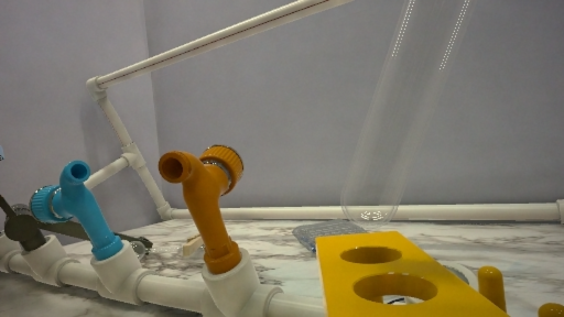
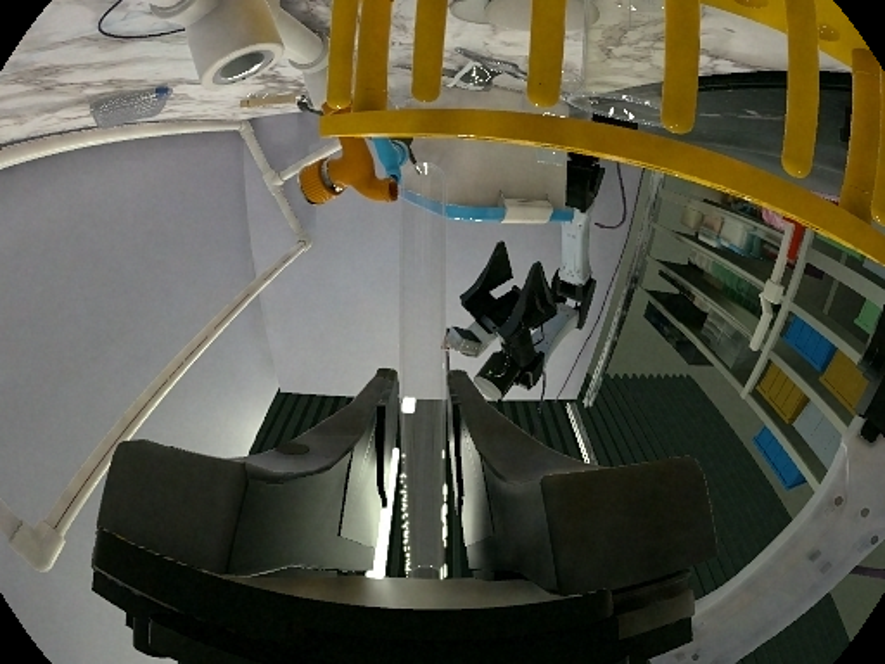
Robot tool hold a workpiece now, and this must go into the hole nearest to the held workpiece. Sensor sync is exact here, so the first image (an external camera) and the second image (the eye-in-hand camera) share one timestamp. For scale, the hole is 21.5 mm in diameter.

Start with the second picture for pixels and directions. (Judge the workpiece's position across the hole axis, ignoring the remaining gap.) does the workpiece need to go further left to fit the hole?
yes

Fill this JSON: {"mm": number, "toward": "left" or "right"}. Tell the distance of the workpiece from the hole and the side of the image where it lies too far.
{"mm": 6.3, "toward": "right"}

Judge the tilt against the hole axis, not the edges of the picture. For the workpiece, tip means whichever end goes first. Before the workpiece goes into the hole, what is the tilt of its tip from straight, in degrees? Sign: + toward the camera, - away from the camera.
-26°

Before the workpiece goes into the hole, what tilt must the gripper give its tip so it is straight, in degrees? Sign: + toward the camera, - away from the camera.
+26°
